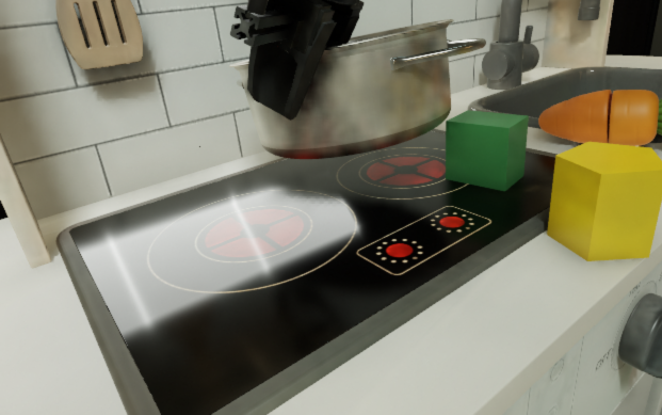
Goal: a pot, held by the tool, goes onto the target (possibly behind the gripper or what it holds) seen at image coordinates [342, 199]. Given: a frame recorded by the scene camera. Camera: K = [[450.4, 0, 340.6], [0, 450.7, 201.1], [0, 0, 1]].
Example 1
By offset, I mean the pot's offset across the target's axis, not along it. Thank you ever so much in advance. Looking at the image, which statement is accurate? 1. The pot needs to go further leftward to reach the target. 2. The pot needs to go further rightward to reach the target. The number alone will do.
1
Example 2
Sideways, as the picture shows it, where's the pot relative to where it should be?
Too far right
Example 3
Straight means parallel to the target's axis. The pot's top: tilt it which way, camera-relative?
Toward the camera.
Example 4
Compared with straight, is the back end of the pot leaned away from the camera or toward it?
Away from the camera
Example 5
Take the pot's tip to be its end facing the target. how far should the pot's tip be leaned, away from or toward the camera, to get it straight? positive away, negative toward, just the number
+4°
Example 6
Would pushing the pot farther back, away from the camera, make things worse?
Yes
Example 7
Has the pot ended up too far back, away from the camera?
Yes
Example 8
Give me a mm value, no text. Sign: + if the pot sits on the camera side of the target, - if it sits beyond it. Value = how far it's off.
-19
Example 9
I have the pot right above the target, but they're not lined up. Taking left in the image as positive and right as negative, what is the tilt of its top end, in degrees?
6°
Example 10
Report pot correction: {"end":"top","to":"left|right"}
{"end":"top","to":"right"}
